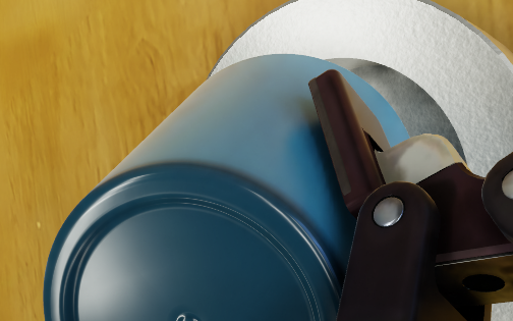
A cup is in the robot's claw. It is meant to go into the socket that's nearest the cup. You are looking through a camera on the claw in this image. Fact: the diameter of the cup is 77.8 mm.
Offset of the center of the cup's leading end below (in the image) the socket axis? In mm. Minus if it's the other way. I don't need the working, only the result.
-4.0
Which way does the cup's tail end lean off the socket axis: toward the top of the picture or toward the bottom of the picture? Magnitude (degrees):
down, 14 deg
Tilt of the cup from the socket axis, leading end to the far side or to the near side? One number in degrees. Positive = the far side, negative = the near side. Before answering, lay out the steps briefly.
Leading end at [285, 184]
50 mm back along its center line: [241, 249]
If it were straight, that would be at [178, 206]
The difference has a component of 44.0 px to the near side
At about 3.61 px/mm, that's 44.0 / 3.61 = 12.2 mm
Its tail end leans asin(12.2 / 50) = 14° that way, so its leading end points to the far side
Final answer: 14
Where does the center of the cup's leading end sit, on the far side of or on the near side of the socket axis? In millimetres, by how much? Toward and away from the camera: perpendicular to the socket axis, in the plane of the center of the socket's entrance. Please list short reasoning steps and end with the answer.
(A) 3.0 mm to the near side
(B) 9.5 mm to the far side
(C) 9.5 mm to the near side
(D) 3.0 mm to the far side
Leading end at [285, 184], socket at [338, 186]
Gap along the axis ≈ 15.3 mm
Pushed straight in, it lands at [308, 179]
Its miss has a component of 27.2 px to the far side
Scale that way ≈ 2.86 px/mm
Offset = 27.2 / 2.86 = 9.5 mm
Final answer: B
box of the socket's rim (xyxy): [231, 57, 470, 316]
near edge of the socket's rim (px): [465, 158]
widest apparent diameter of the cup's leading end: 262 px
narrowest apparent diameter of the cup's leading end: 246 px
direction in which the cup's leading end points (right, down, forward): [0.22, -0.18, 0.96]
